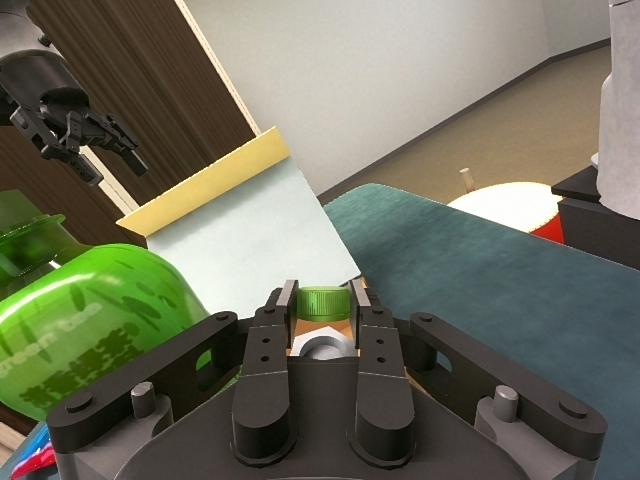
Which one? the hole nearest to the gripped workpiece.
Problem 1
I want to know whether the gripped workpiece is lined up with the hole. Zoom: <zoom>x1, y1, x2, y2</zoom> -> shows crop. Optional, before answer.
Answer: <zoom>250, 280, 390, 420</zoom>
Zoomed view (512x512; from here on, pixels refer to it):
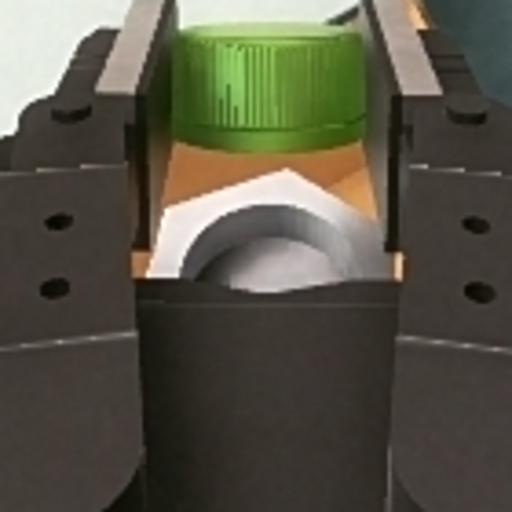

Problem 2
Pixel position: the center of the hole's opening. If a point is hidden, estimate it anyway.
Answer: (270, 277)

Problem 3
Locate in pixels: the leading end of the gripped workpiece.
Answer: (268, 132)

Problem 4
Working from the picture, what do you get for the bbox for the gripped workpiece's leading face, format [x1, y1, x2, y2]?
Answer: [170, 115, 366, 154]

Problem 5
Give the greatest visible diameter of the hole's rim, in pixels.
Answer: 183 px

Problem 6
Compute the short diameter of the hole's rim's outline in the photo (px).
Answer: 160 px

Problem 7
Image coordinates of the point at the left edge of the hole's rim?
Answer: (178, 279)

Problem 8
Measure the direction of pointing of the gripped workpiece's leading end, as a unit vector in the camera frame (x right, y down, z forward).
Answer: [0.00, 1.00, -0.09]

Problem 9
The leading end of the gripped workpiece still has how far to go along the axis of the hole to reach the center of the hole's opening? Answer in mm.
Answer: 32.0 mm

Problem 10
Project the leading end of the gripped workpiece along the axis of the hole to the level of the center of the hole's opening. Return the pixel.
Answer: (271, 267)

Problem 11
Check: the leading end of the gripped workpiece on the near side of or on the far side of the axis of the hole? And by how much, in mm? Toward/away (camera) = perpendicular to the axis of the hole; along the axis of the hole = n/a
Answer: Far side, 1.9 mm

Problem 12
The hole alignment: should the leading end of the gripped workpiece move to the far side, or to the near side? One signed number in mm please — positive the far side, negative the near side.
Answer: -1.9

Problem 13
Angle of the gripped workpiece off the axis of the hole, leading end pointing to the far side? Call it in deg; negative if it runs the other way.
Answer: -35

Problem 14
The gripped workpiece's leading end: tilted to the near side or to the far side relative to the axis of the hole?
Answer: Near side
